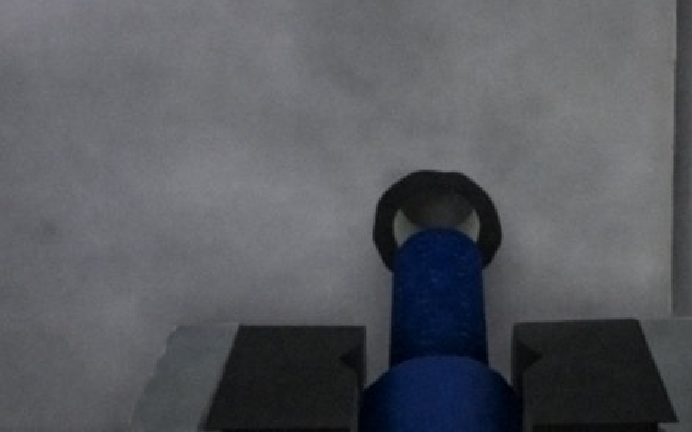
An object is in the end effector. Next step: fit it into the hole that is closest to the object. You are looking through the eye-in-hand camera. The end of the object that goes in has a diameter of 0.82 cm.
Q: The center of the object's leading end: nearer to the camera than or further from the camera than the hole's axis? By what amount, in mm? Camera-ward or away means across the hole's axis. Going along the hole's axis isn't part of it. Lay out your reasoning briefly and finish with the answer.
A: Leading end at [437, 260], hole at [436, 229]
Gap along the axis ≈ 8.1 mm
Pushed straight in, it lands at [438, 225]
Its miss has a component of 4.5 px nearer to the camera
Scale that way ≈ 9.34 px/mm
Offset = 4.5 / 9.34 = 0.5 mm
Answer: nearer, 0.5 mm
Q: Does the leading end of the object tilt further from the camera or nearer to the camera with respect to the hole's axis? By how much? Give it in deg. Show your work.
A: Leading end at [437, 260]
20 mm back along its center line: [439, 419]
If it were straight, that would be at [436, 375]
The difference has a component of 47.2 px further from the camera
At about 12.03 px/mm, that's 47.2 / 12.03 = 3.9 mm
Its rear end leans asin(3.9 / 20) = 11° that way, so its leading end points nearer to the camera
Answer: nearer, 11°
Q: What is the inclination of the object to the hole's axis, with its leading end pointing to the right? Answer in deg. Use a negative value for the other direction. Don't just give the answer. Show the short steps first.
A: Leading end at [437, 260]
20 mm back along its center line: [439, 419]
If it were straight, that would be at [436, 375]
The difference has a component of 4.2 px to the right
At about 13.1 px/mm, that's 4.2 / 13.1 = 0.3 mm
Its rear end leans asin(0.3 / 20) = 1° that way, so its leading end points to the left
Answer: -1
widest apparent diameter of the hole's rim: 87 px
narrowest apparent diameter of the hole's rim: 82 px
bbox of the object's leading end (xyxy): [393, 223, 481, 296]
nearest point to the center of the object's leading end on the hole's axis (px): [436, 265]
